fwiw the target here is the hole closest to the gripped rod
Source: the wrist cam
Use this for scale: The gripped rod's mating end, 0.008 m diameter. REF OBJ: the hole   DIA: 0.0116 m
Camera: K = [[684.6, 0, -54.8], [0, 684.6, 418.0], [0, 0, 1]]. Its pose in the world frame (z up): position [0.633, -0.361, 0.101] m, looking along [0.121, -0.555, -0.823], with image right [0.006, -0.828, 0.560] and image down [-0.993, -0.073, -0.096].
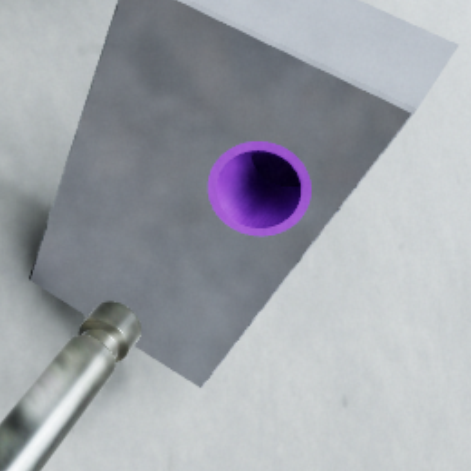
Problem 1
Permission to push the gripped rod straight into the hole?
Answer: Not yet. Move the gripped rod 3 mm right and 17 mm closer to the camera. Then slide it straight in.

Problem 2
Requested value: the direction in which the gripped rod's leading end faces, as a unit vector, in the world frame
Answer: [0.71, -0.70, -0.01]

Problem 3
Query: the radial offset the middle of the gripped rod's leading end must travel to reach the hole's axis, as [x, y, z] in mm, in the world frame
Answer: [3.7, 3.5, 16.8]

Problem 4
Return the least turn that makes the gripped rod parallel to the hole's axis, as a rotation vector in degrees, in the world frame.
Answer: [0, 0, -2]

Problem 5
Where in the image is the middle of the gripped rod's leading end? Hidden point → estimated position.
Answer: [117, 322]

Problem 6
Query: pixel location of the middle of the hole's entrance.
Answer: [257, 190]

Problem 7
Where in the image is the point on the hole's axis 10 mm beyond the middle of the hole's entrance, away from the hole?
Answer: [228, 226]

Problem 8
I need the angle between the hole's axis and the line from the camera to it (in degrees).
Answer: 32

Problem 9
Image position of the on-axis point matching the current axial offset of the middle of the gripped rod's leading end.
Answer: [199, 262]

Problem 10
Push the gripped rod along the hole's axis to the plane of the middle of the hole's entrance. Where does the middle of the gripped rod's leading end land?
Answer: [174, 255]

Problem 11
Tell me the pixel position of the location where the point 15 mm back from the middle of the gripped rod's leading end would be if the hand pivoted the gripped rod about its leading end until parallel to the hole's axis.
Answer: [65, 383]

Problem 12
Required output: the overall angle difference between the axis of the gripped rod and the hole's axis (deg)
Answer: 2
